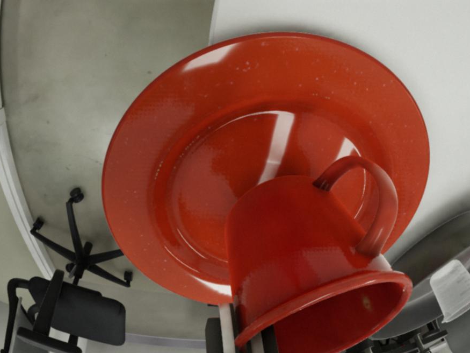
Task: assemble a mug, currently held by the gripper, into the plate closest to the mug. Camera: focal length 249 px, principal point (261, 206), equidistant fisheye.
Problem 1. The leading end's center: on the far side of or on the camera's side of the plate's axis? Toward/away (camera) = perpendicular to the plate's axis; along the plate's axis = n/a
camera's side

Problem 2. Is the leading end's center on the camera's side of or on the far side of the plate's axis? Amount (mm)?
camera's side, 12.6 mm

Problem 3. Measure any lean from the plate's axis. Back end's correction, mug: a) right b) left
b

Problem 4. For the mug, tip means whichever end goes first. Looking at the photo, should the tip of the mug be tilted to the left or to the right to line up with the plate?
To the right.

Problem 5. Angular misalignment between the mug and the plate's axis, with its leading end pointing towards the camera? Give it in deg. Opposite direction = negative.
-2
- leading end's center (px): (282, 224)
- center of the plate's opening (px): (281, 227)
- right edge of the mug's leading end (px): (335, 205)
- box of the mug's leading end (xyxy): [225, 174, 335, 262]
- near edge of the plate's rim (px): (227, 50)
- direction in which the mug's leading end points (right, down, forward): [-0.22, -0.61, 0.77]
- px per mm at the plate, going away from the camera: 0.9
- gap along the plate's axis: 9.4 mm
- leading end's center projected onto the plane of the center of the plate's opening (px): (280, 214)
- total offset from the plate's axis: 12.7 mm
